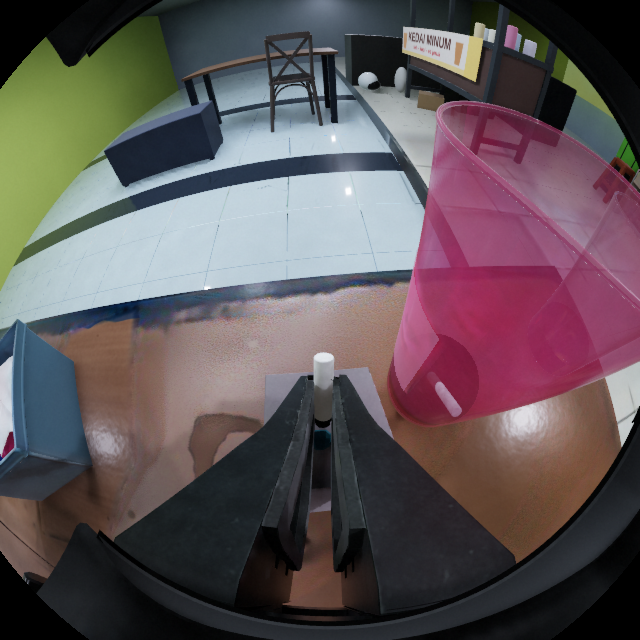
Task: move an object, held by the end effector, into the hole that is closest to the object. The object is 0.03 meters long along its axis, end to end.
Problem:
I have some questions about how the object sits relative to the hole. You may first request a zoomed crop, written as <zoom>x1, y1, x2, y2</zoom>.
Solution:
<zoom>260, 350, 380, 470</zoom>
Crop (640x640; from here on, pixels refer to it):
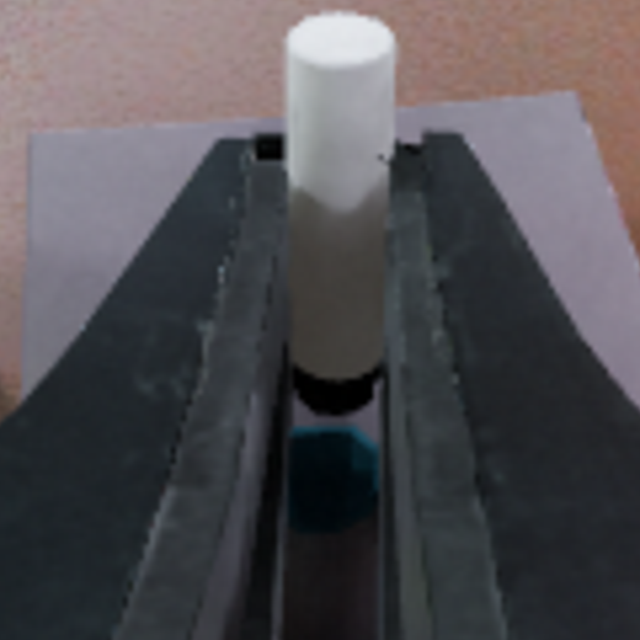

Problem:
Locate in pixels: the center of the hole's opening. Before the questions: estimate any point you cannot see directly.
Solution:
(325, 478)

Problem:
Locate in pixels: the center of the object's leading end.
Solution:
(333, 406)

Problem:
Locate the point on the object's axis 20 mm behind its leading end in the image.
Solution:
(336, 175)

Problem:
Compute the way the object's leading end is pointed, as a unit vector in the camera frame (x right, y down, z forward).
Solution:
[0.00, 0.94, 0.35]

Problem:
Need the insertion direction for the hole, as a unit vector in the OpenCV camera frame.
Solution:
[-0.01, 0.83, 0.55]

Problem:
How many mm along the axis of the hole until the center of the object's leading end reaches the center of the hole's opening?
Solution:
7 mm

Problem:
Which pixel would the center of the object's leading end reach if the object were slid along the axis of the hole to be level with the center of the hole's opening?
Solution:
(332, 457)

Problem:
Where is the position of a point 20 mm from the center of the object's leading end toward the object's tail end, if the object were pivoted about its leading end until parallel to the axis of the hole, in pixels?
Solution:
(338, 223)

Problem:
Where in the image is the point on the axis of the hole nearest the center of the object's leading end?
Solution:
(326, 427)

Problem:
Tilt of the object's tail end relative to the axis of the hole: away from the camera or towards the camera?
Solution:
Away

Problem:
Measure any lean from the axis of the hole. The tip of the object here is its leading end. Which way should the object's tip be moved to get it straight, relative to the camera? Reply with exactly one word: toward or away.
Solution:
away

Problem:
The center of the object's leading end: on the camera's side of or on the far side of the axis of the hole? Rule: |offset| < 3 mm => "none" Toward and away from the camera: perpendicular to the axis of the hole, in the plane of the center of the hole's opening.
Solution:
none

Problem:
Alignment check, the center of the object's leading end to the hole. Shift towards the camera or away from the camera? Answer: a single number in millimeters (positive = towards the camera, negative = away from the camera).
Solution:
2
